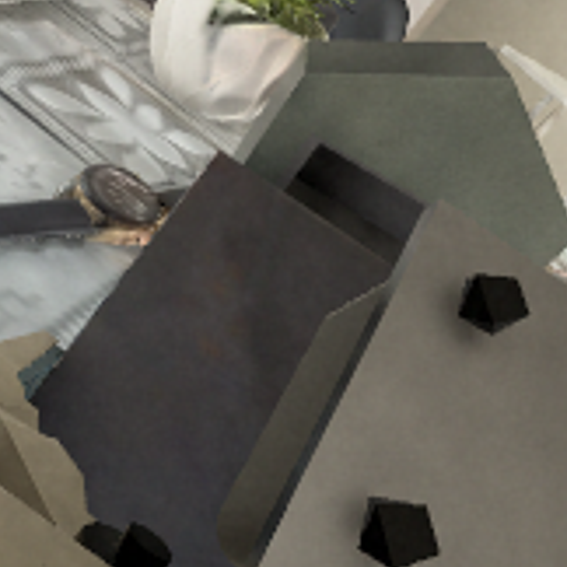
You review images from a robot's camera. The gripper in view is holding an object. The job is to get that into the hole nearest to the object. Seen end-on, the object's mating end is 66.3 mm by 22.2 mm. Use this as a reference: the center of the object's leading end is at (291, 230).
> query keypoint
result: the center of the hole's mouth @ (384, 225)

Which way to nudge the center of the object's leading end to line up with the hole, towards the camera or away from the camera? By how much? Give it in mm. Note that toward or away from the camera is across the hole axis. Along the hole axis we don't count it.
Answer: Away, 13.9 mm

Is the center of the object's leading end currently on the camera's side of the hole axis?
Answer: Yes

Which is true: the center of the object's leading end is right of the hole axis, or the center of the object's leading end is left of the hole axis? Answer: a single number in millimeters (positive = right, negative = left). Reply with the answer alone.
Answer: -29.1

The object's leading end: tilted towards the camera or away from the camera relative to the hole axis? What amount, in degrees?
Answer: Towards, 6°

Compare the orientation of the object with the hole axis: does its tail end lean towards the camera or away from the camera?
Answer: Away

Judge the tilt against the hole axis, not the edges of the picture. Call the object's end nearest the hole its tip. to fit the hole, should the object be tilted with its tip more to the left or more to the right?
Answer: left

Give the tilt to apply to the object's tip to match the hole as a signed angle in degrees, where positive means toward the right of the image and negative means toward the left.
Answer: -15°

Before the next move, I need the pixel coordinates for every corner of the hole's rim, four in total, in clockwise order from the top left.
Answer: (319, 142), (497, 249), (444, 301), (275, 201)

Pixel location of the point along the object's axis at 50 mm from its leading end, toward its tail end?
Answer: (234, 339)

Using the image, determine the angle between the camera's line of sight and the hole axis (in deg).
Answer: 29°

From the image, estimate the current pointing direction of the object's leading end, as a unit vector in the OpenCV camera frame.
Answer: [0.44, -0.56, 0.70]

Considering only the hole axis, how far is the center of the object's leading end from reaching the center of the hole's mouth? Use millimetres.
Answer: 27.4 mm

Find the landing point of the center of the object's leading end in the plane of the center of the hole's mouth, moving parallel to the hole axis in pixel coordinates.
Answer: (295, 192)

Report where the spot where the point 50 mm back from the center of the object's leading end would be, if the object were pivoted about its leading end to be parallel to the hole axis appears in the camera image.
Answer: (282, 328)
